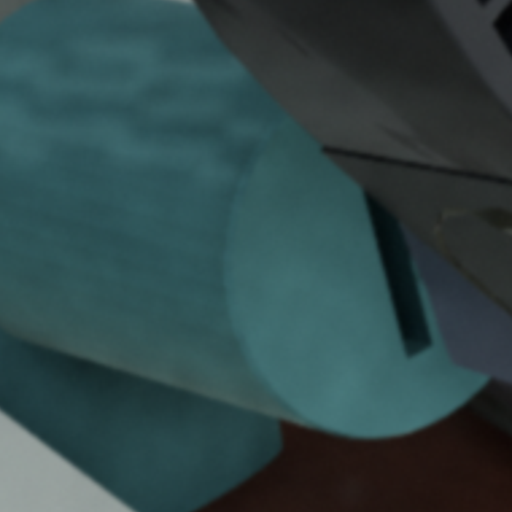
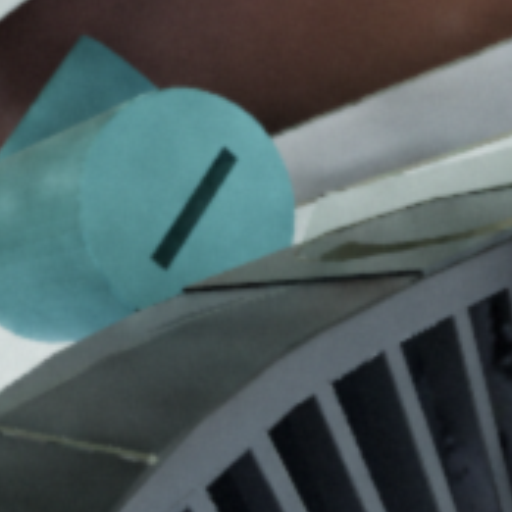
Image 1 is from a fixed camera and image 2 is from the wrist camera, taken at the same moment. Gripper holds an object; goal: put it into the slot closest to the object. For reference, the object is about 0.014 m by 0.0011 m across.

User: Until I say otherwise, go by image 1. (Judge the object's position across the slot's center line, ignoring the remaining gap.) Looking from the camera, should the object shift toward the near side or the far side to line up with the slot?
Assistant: Far side

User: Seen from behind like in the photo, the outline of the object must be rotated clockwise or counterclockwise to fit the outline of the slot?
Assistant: clockwise

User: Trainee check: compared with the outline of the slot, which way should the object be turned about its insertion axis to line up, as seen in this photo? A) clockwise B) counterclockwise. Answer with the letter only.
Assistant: A
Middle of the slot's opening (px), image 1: (392, 247)
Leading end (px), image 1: (422, 265)
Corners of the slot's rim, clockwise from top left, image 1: (351, 147), (377, 134), (432, 345), (407, 359)
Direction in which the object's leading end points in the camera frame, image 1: [-0.61, -0.22, 0.76]
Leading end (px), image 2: (297, 263)
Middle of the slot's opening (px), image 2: (195, 206)
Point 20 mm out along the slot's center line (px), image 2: (306, 177)
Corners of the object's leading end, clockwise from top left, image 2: (317, 197), (326, 203), (275, 332), (266, 326)
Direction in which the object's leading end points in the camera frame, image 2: [-0.61, 0.17, 0.78]
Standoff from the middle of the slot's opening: 14 mm
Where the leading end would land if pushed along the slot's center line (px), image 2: (223, 275)
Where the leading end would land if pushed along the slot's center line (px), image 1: (297, 232)
